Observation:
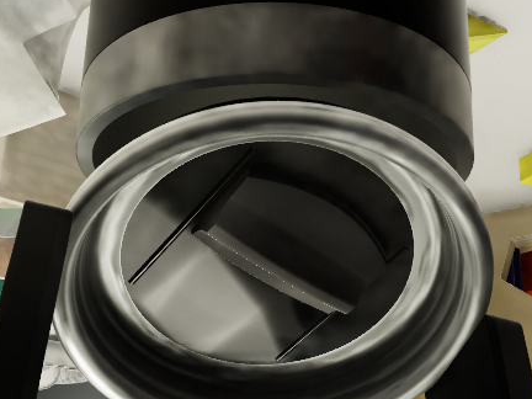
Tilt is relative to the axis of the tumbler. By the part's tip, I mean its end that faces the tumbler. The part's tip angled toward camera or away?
away
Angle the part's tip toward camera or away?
toward
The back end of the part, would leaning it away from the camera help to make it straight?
Yes
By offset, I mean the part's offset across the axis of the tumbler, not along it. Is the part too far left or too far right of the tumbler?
left
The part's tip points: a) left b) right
a
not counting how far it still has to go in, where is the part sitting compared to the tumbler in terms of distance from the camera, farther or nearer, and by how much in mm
nearer, 5 mm
